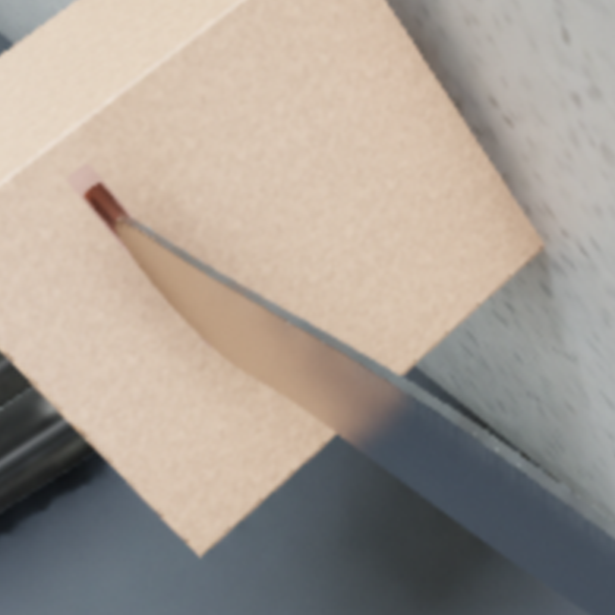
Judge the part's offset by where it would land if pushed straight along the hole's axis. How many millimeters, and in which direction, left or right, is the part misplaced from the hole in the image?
1.1 mm, left
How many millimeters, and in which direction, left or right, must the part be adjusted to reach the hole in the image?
1.1 mm, right
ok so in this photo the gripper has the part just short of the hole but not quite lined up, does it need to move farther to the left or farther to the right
farther to the right
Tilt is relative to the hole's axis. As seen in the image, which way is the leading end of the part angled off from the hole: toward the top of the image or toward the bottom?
bottom
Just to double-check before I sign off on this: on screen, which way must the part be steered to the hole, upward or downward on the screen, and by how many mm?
Upward, 1.1 mm
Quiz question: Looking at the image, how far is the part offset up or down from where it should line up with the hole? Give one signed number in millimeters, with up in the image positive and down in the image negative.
-1.1 mm
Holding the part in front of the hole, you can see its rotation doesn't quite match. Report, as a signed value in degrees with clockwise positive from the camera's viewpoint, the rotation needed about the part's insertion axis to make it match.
-3 degrees
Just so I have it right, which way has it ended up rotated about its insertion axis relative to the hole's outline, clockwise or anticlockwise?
Clockwise
